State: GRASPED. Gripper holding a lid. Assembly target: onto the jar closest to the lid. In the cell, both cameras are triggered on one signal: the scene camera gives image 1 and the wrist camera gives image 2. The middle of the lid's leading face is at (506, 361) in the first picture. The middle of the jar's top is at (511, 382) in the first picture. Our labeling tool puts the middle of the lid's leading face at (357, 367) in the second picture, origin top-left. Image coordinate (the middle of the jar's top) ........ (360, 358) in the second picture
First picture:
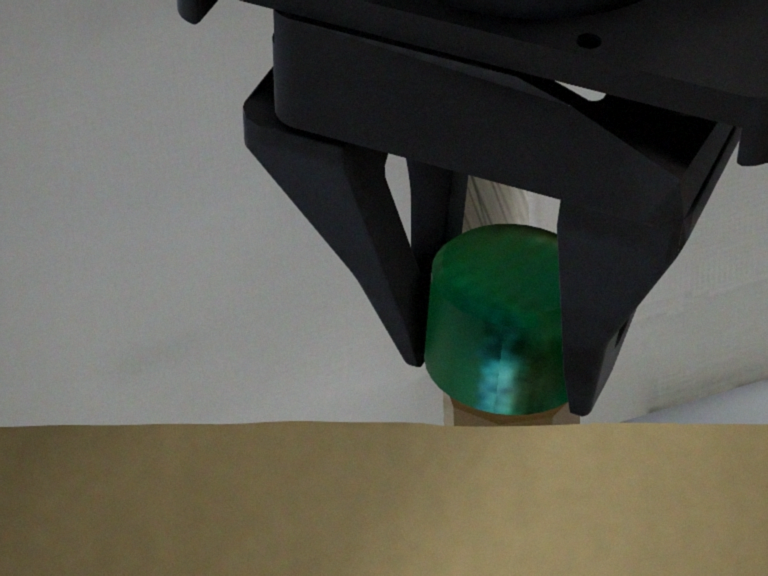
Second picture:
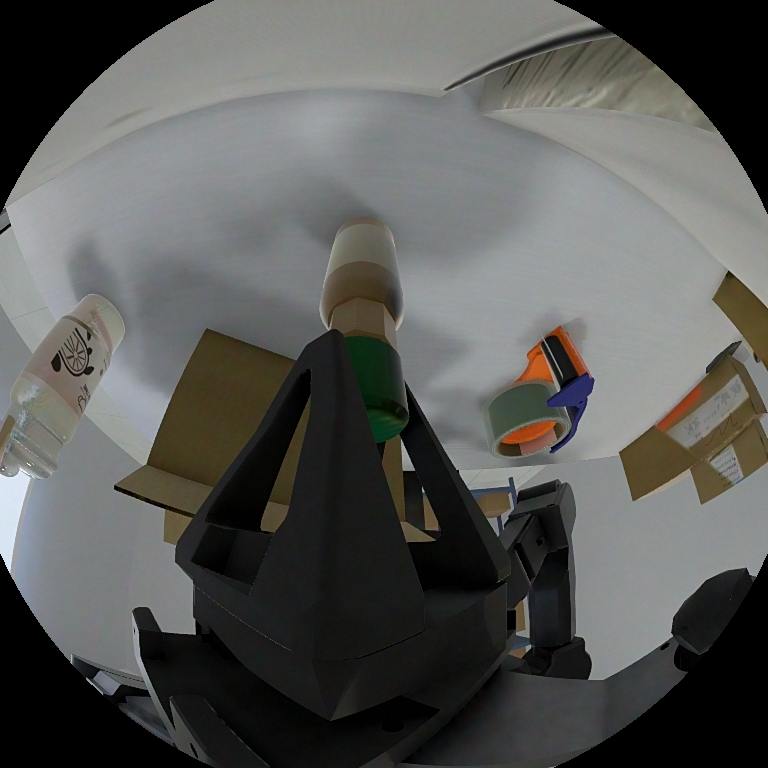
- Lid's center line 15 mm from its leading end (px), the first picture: (511, 299)
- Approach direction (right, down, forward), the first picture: [0.04, 0.82, 0.57]
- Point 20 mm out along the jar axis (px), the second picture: (358, 403)
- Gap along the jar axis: 5.1 mm
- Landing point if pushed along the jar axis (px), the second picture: (357, 357)
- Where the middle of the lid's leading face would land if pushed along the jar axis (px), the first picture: (506, 382)

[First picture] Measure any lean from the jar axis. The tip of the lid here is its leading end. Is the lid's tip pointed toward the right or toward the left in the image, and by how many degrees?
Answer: Toward the left, 5°

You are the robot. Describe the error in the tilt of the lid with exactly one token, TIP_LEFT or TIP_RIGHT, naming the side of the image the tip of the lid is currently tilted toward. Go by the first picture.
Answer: TIP_LEFT

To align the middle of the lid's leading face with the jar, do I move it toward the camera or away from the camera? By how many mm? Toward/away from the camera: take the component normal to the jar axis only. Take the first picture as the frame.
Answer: Away, 0.1 mm

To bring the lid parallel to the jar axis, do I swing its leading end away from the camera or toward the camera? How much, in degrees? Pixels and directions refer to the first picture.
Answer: Toward, 2 degrees

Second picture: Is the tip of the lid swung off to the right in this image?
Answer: No.

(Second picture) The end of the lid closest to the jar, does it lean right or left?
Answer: It leans left.

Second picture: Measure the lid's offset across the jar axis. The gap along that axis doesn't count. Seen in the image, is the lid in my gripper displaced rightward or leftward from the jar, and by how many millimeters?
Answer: Leftward, 0.8 mm

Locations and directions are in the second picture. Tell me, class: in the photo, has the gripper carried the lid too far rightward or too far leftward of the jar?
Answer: It has carried it too far leftward.
